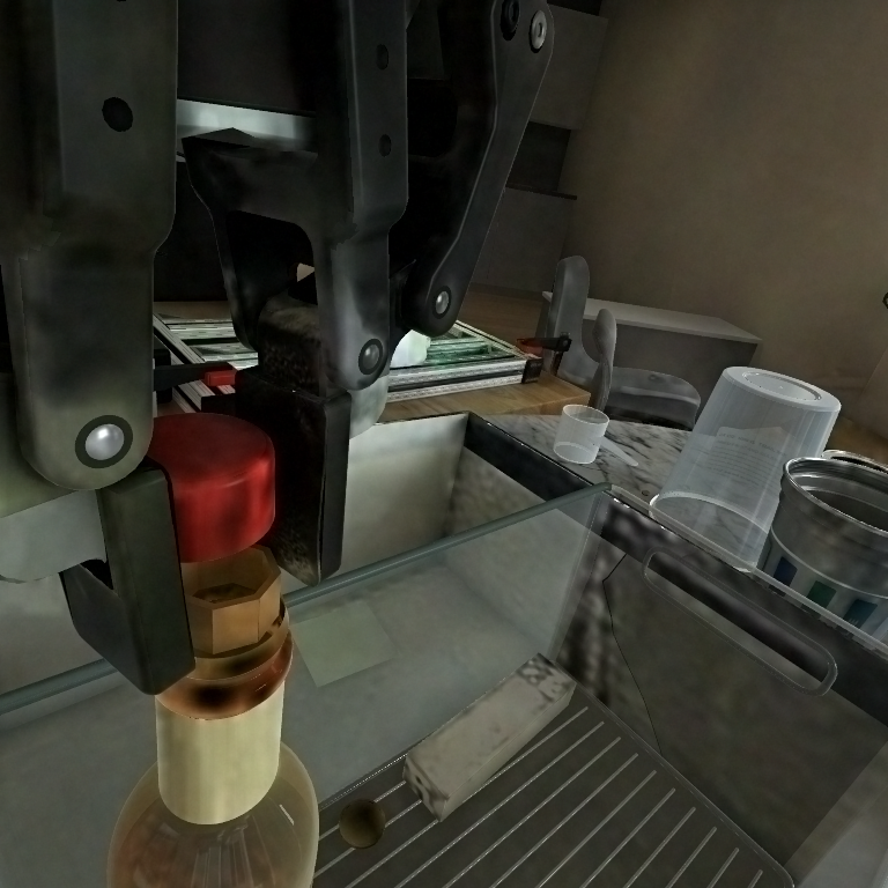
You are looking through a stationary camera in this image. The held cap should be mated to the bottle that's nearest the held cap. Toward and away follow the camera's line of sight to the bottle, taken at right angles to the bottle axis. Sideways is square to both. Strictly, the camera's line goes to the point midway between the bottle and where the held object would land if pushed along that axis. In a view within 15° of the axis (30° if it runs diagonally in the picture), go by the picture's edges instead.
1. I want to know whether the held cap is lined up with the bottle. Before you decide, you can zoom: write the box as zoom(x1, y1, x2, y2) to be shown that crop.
zoom(80, 380, 380, 680)
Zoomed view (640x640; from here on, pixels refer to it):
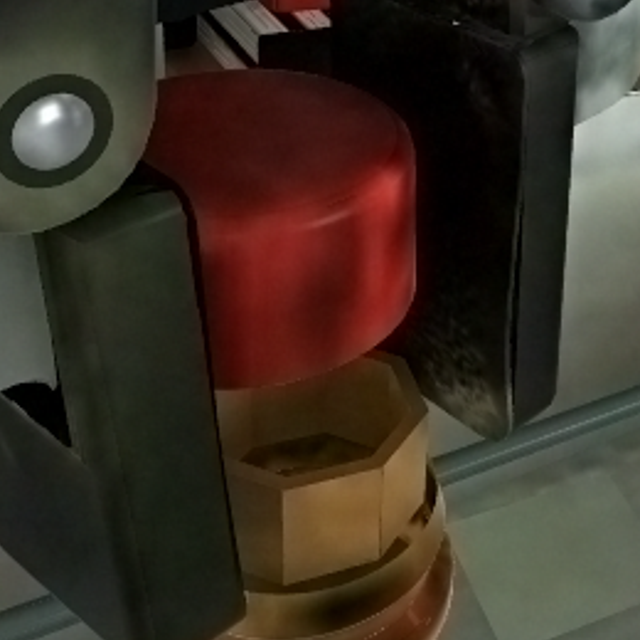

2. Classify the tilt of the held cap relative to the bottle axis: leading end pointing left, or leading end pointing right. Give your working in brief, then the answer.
Leading end at (253, 288)
10 mm back along its center line: (244, 179)
If it were straight, that would be at (250, 178)
The difference has a component of 5.7 px left
At about 14.58 px/mm, that's 5.7 / 14.58 = 0.4 mm
Its back end leans asin(0.4 / 10) = 2° that way, so its leading end points right
Answer: Right

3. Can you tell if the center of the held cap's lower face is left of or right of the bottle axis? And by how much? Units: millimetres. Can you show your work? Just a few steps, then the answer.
Leading end at (253, 288), bottle at (306, 406)
Gap along the axis ≈ 12.3 mm
Pushed straight on, it lands at (256, 411)
Its miss has a component of 50.5 px left
Scale that way ≈ 12.96 px/mm
Offset = 50.5 / 12.96 = 3.9 mm
Answer: 3.9 mm left

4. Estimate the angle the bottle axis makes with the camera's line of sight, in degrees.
50

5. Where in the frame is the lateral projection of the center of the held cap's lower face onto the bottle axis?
(306, 285)
